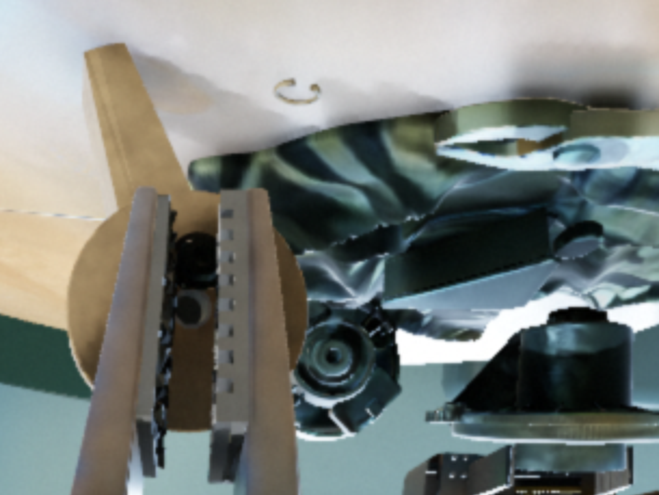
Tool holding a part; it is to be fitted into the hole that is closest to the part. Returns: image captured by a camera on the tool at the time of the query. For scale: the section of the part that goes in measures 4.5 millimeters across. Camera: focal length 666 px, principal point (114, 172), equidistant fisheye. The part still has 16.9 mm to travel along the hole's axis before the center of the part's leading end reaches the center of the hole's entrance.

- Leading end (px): (186, 278)

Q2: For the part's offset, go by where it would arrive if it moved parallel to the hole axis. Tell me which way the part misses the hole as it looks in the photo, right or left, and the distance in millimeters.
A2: Left, 3.6 millimeters
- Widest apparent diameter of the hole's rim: 34 px
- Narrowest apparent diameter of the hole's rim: 33 px
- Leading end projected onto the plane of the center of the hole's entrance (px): (173, 292)
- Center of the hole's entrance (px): (191, 307)

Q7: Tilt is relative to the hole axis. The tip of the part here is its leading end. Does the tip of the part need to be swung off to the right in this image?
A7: Yes.
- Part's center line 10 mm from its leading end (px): (201, 258)
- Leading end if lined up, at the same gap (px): (207, 295)

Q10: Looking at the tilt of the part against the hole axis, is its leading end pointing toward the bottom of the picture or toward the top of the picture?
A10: Down

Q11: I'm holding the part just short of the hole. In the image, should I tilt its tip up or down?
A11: Up

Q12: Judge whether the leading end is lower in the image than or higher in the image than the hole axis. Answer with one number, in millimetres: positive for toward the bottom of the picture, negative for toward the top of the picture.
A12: -3.0

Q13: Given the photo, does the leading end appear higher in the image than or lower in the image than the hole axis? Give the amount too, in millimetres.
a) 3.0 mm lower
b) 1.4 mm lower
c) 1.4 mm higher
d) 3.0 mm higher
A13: d
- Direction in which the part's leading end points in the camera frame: [-0.14, 0.46, 0.87]
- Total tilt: 10°
